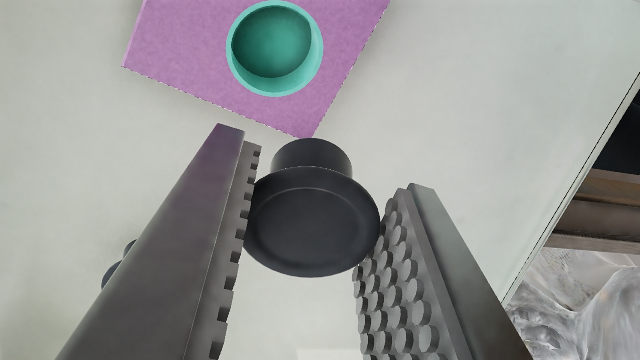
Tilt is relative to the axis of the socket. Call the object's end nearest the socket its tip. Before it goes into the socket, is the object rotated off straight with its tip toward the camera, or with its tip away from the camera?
It's rotated with its tip toward the camera.

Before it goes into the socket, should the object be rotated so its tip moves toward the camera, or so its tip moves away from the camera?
It should be rotated so its tip moves away from the camera.

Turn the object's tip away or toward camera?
away

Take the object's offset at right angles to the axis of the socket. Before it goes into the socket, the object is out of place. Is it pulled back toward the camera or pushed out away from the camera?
Pushed out

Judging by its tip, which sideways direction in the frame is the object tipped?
Right

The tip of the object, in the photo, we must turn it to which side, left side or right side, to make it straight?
left
